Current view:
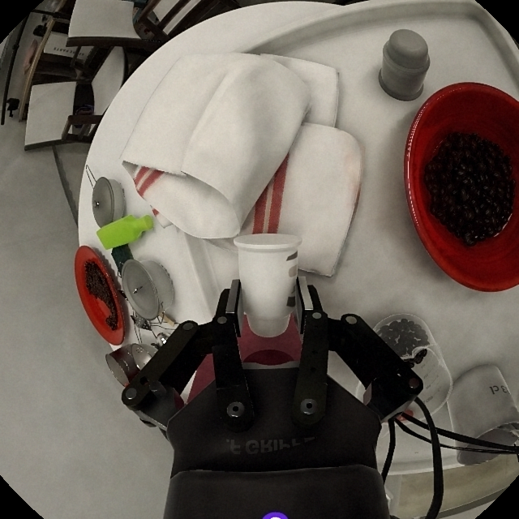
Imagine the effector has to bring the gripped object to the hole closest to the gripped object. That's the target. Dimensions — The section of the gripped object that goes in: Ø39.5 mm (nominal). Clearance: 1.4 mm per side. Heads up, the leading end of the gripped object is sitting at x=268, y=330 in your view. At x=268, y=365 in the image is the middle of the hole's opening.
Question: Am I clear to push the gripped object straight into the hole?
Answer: Not yet. Shift the gripped object 11 mm toward the camera. Then guide it straight in.
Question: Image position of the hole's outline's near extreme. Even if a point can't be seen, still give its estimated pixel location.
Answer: x=269, y=383
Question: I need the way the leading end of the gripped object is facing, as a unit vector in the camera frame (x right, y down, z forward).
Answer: [0.02, 0.97, 0.25]
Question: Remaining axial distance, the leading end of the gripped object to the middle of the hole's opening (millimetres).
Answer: 27 mm
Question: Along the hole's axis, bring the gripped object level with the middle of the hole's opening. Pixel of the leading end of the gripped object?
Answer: x=269, y=357
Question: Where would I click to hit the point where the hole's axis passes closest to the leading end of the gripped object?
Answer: x=267, y=337
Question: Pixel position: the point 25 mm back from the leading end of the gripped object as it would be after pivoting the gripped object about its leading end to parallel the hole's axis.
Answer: x=267, y=301
